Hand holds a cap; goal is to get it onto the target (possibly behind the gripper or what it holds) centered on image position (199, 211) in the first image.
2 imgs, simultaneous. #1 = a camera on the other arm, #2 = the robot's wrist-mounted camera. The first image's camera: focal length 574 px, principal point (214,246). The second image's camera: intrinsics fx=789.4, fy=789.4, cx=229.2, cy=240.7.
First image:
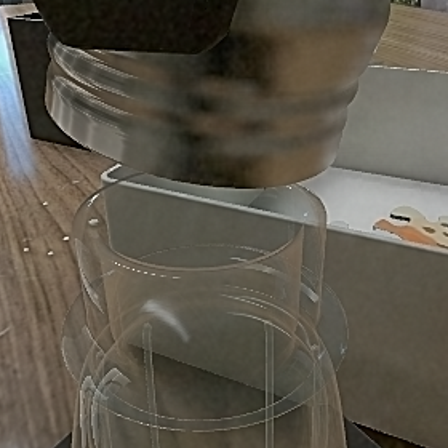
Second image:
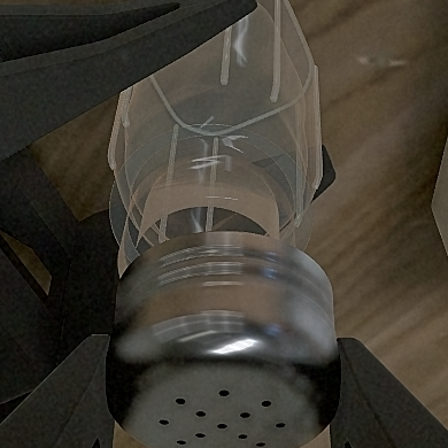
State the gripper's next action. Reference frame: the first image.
Tilt the cap's tail end 12 degrees left and 5 degrees farther from the camera, pivoting on its leading end. Shift the cap 3.6 mm closer to the camera. Then guide it straight on.
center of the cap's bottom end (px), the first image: (196,114)
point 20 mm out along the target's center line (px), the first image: (191,35)
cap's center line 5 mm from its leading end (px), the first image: (203,72)
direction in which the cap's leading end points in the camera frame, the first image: [-0.19, 0.80, 0.57]
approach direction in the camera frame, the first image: [0.03, 0.86, 0.51]
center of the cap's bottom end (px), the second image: (224,302)
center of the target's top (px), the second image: (207,269)
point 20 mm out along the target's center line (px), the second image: (200,351)
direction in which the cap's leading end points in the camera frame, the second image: [0.01, -0.74, 0.67]
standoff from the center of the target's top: 10.7 mm
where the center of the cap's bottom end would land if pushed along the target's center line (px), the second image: (226,262)
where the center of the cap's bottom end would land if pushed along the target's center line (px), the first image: (199,197)
